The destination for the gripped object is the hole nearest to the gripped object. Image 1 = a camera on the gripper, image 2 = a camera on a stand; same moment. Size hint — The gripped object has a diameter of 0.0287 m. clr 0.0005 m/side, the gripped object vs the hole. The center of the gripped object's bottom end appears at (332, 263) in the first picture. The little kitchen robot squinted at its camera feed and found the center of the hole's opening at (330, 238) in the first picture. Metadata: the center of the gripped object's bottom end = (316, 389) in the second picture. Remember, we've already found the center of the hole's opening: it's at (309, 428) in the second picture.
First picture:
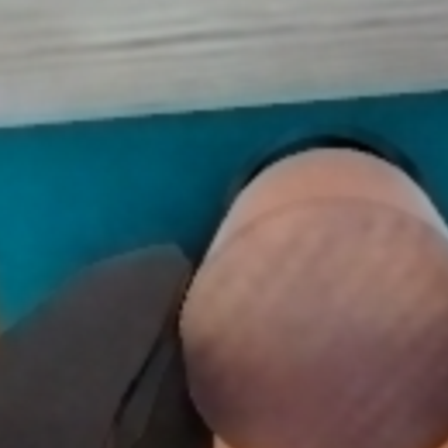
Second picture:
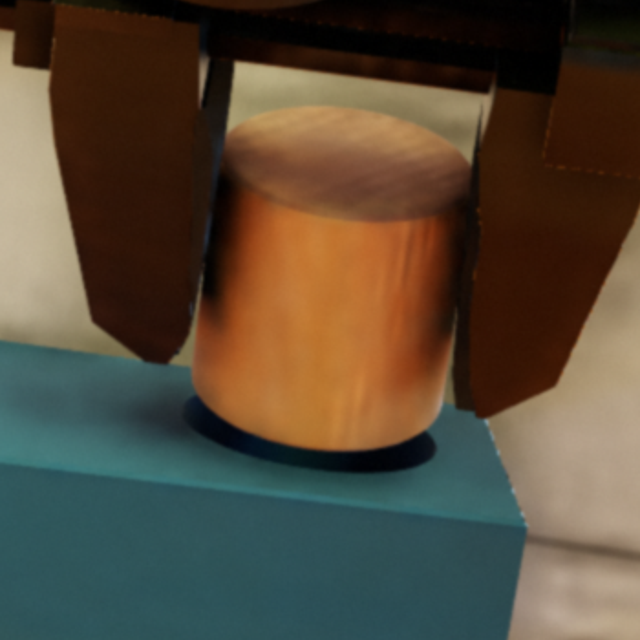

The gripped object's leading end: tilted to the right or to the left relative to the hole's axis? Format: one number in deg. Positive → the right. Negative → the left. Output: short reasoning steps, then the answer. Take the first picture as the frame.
Leading end at (332, 263)
20 mm back along its center line: (335, 319)
If it were straight, that would be at (339, 279)
The difference has a component of 3.3 px to the left
At about 9.9 px/mm, that's 3.3 / 9.9 = 0.3 mm
Its back end leans asin(0.3 / 20) = 1° that way, so its leading end points to the right
Answer: 1

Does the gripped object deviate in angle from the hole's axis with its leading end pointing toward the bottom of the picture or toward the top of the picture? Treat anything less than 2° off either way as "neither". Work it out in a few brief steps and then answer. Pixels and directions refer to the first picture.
Leading end at (332, 263)
20 mm back along its center line: (335, 319)
If it were straight, that would be at (339, 279)
The difference has a component of 40.5 px toward the bottom of the picture
At about 9.84 px/mm, that's 40.5 / 9.84 = 4.1 mm
Its back end leans asin(4.1 / 20) = 12° that way, so its leading end points toward the top of the picture
Answer: up

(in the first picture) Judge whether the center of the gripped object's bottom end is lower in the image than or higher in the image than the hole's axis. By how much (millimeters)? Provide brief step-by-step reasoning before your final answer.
Leading end at (332, 263), hole at (330, 238)
Gap along the axis ≈ 5.6 mm
Pushed straight in, it lands at (331, 259)
Its miss has a component of 21.7 px toward the bottom of the picture
Scale that way ≈ 7.48 px/mm
Offset = 21.7 / 7.48 = 2.9 mm
Answer: 2.9 mm lower
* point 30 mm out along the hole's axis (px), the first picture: (339, 253)
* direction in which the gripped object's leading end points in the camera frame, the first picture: [-0.03, -0.39, 0.92]
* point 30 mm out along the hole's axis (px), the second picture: (349, 177)
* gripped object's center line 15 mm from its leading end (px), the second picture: (332, 273)
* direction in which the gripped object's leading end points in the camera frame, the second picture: [-0.10, 0.88, 0.47]
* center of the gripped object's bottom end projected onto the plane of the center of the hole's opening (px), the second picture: (308, 436)

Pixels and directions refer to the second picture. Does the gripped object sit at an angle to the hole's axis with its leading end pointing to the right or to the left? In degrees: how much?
1° right
